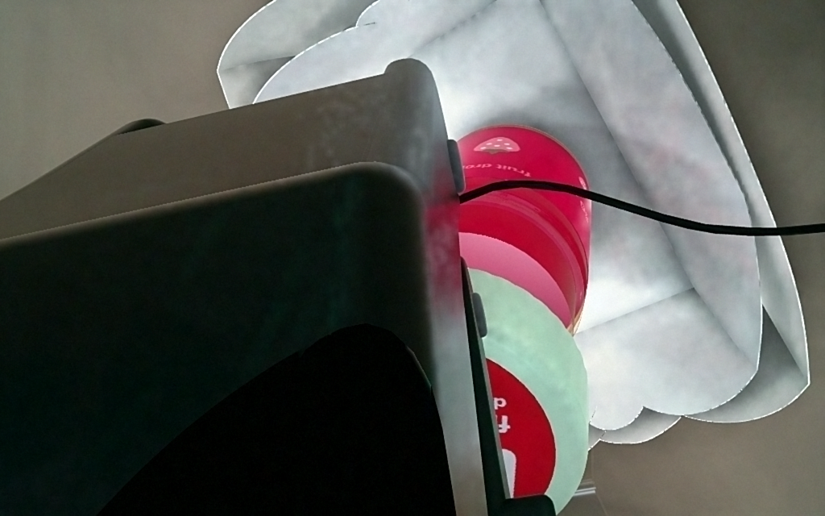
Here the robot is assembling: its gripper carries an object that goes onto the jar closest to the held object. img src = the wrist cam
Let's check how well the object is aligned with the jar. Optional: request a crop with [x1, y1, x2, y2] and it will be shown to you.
[250, 110, 630, 490]
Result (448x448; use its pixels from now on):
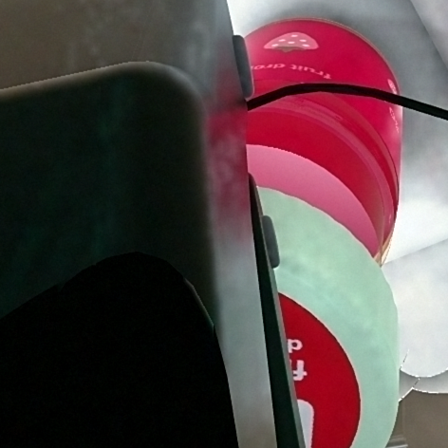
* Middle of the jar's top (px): (253, 259)
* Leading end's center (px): (234, 323)
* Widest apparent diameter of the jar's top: 252 px
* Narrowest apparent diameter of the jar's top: 211 px
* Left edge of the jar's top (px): (136, 217)
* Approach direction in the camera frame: [0.25, -0.42, 0.87]
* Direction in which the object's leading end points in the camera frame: [0.22, -0.43, 0.87]
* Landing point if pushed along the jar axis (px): (252, 270)

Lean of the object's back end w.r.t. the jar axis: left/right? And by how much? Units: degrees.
Right, 1.8°

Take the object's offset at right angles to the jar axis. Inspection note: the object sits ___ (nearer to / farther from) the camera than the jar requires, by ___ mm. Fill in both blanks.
Farther from, 2.6 mm

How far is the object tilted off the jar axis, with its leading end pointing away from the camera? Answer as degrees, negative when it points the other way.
-0.2
